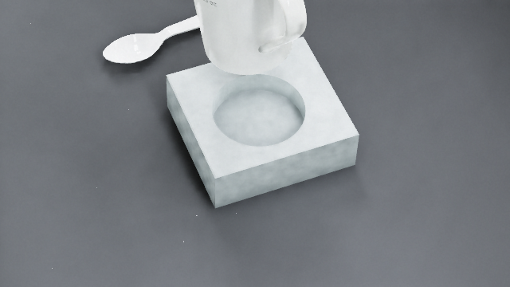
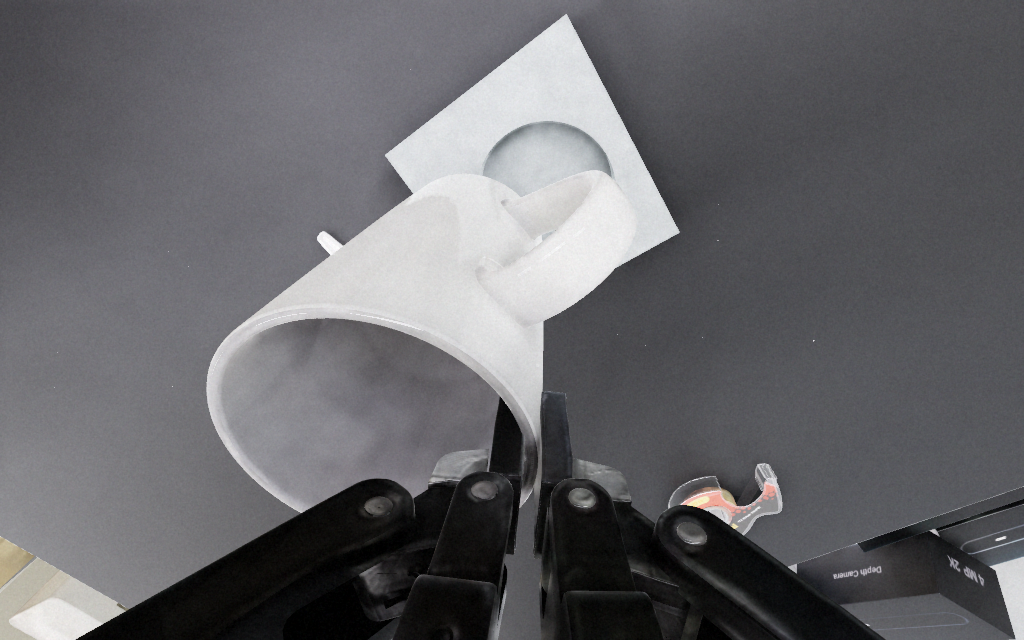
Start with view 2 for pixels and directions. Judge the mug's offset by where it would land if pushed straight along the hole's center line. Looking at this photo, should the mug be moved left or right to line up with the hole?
It should be moved right.
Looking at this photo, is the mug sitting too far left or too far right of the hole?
It's sitting too far left.
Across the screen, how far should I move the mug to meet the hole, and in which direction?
28.7 mm to the right
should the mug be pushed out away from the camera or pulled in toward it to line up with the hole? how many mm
pulled in toward the camera, 25.1 mm
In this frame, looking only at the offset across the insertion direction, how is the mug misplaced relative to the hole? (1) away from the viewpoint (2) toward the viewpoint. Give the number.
1
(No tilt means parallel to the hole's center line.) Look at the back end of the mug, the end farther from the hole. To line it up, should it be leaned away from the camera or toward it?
Toward it
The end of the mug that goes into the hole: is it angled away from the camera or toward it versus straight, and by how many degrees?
Toward the camera, 6°
